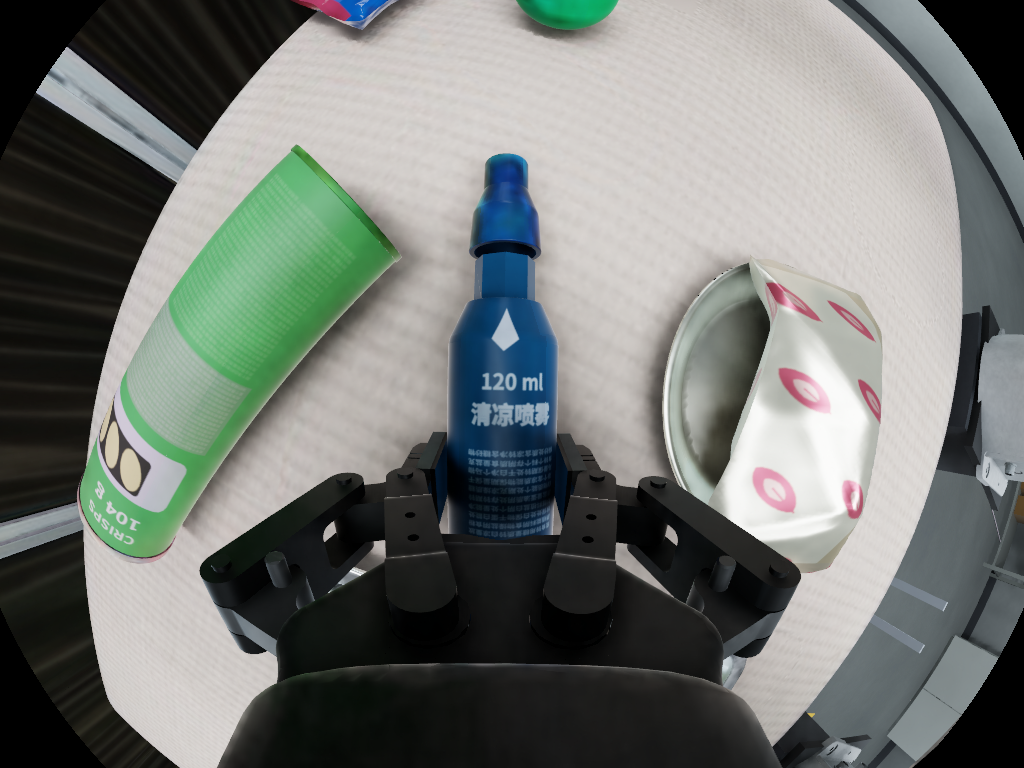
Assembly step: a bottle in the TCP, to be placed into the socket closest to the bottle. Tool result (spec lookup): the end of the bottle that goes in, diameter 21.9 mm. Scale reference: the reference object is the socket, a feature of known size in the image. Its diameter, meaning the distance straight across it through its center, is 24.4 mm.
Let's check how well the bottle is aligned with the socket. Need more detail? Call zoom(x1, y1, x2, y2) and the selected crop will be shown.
zoom(350, 200, 660, 510)
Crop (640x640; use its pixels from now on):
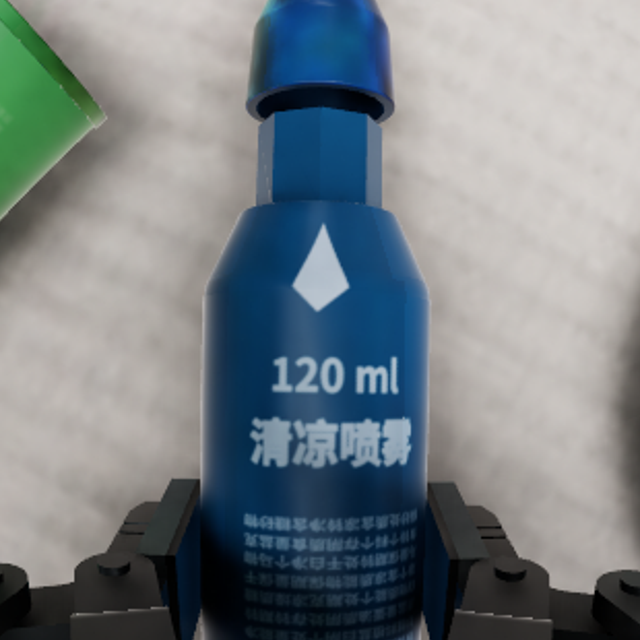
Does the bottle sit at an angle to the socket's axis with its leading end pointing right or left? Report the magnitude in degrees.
0°
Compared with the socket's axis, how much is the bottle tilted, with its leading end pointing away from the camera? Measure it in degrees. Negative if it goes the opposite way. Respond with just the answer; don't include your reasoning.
-1
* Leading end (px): (320, 126)
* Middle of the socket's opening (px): (320, 110)
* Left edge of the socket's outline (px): (256, 109)
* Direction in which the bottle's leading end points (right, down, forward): [0.02, -1.00, -0.01]
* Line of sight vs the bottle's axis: 72°
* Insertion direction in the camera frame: [0.01, -1.00, 0.01]
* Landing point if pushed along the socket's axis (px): (320, 107)
